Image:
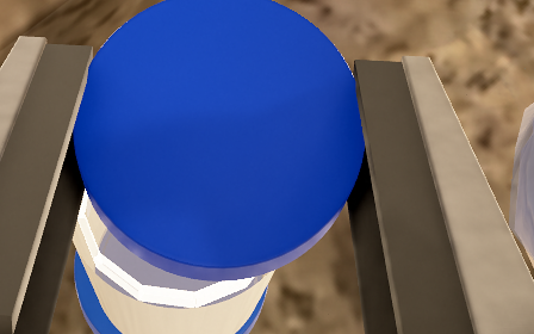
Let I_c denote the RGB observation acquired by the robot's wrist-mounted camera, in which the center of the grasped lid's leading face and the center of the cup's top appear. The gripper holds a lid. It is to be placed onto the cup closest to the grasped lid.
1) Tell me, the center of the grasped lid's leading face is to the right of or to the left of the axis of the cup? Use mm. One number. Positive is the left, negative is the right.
-5.4

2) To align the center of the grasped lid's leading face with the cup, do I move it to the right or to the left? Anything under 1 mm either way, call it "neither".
left

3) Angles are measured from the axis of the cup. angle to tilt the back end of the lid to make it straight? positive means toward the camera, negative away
-4°

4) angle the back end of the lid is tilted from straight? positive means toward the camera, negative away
+4°
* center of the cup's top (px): (182, 194)
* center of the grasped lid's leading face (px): (217, 142)
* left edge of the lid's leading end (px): (78, 131)
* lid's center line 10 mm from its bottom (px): (219, 122)
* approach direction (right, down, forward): [-0.03, 0.39, 0.92]
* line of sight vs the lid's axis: 18°
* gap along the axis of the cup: 26.3 mm
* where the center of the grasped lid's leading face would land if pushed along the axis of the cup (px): (211, 194)
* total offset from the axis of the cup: 5.4 mm
